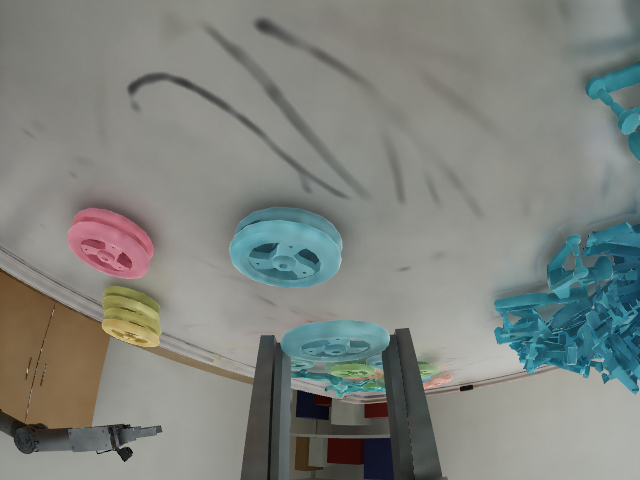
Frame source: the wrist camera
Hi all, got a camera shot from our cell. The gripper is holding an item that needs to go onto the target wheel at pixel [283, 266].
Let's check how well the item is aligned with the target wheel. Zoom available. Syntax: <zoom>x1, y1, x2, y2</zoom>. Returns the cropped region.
<zoom>180, 170, 470, 460</zoom>
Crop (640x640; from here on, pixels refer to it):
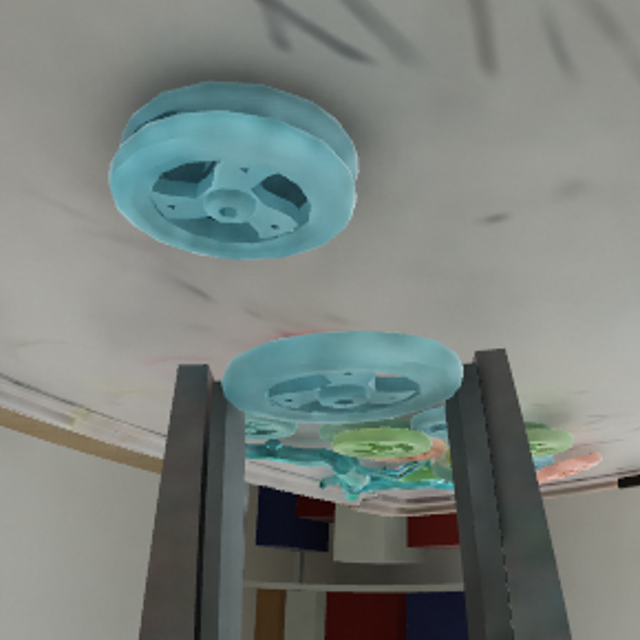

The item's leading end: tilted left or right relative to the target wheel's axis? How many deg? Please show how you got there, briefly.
Leading end at (341, 365)
10 mm back along its center line: (345, 440)
If it were straight, that would be at (339, 440)
The difference has a component of 5.4 px right
At about 8.07 px/mm, that's 5.4 / 8.07 = 0.7 mm
Its tail end leans asin(0.7 / 10) = 4° that way, so its leading end points left
=> Left, 4°

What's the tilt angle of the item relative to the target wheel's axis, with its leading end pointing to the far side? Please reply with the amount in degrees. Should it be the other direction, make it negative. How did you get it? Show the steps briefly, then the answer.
Leading end at (341, 365)
10 mm back along its center line: (345, 440)
If it were straight, that would be at (339, 440)
The difference has a component of 0.1 px to the near side
At about 1.77 px/mm, that's 0.1 / 1.77 = 0.1 mm
Its tail end leans asin(0.1 / 10) = 1° that way, so its leading end points to the far side
=> 1

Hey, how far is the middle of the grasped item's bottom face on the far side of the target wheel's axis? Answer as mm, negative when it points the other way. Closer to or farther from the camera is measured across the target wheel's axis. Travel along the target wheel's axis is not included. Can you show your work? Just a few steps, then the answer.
Leading end at (341, 365), target wheel at (229, 212)
Gap along the axis ≈ 14.4 mm
Pushed straight on, it lands at (344, 265)
Its miss has a component of 45.7 px to the far side
Scale that way ≈ 3.56 px/mm
Offset = 45.7 / 3.56 = 12.8 mm
=> 12.8
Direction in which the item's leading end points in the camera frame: [-0.03, -0.83, 0.56]
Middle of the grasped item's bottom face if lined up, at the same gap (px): (217, 322)
